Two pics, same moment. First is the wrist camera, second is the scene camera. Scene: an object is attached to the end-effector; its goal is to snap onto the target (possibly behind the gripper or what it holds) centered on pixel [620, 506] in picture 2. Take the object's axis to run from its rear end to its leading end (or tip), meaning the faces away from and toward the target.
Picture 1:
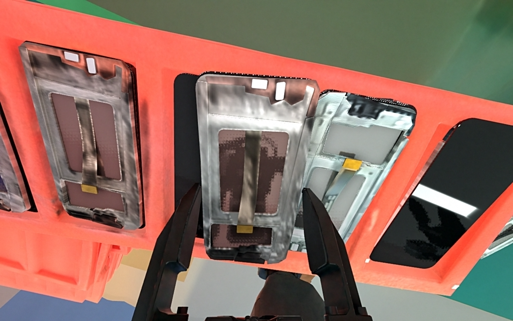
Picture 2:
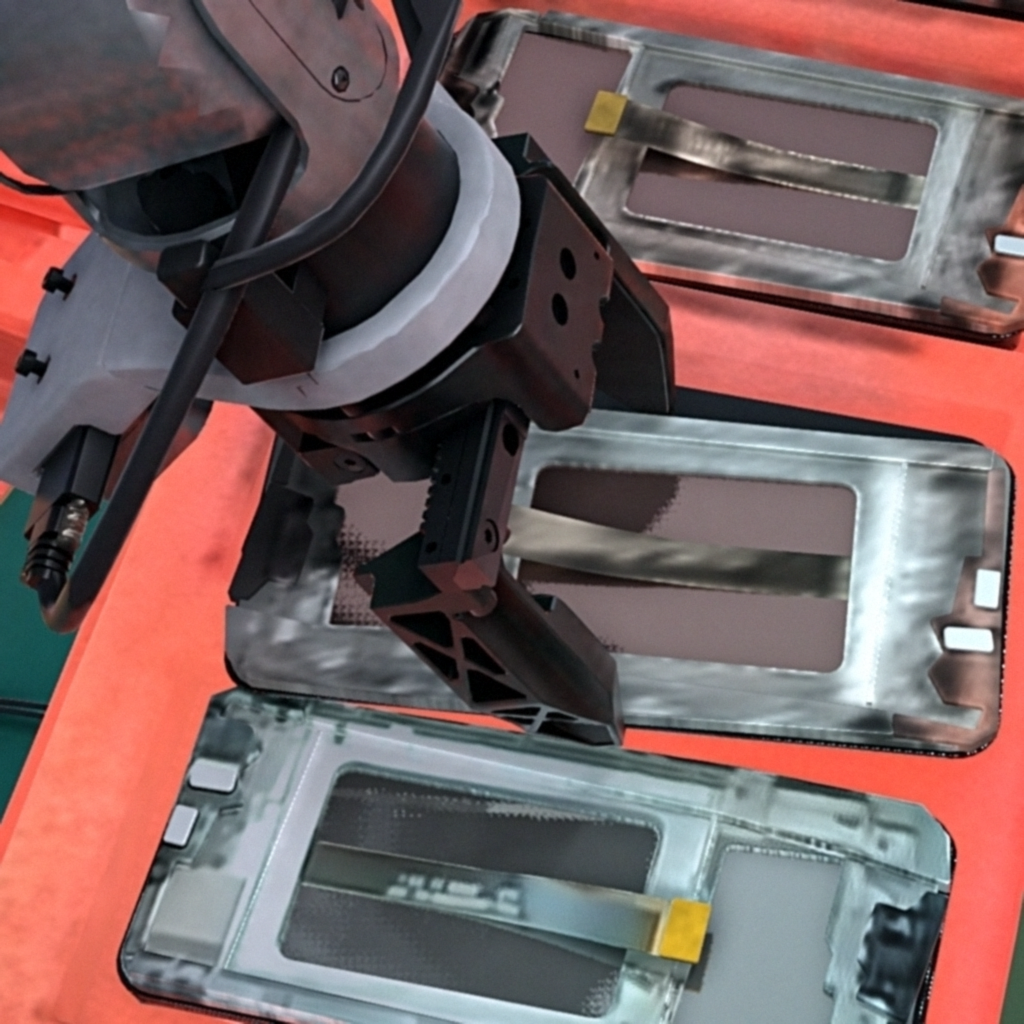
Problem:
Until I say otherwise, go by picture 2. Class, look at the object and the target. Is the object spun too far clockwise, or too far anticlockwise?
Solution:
anticlockwise

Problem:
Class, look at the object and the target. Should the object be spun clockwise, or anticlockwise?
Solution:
clockwise

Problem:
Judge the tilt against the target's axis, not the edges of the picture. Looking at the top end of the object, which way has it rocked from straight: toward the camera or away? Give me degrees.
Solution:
Toward the camera, 4°

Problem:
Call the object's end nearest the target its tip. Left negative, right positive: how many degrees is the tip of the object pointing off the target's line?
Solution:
2°

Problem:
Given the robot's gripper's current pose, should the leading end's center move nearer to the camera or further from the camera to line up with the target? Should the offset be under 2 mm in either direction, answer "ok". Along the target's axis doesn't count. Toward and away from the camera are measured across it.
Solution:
further

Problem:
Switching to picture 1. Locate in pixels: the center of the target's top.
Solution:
(215, 176)

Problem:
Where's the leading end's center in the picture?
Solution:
(251, 189)

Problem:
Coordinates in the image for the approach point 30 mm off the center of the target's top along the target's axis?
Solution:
(205, 196)

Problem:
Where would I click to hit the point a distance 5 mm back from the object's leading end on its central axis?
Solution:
(251, 193)

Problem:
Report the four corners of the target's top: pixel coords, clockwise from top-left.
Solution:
(172, 69), (276, 90), (243, 245), (174, 234)

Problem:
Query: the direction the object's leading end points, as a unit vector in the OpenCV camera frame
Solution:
[-0.03, -0.45, 0.89]

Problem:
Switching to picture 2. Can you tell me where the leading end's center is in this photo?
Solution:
(622, 571)

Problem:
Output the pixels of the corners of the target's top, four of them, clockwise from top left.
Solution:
(330, 321), (1006, 441), (947, 715), (228, 573)

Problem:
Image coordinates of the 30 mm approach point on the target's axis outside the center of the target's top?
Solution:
(616, 423)

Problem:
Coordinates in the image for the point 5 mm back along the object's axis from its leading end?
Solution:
(620, 558)

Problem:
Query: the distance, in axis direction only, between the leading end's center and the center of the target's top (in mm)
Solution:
23.5 mm

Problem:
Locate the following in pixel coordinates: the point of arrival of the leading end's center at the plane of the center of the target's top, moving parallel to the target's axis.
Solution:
(625, 634)

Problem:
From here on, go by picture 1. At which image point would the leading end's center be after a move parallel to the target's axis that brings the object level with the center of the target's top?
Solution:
(253, 173)
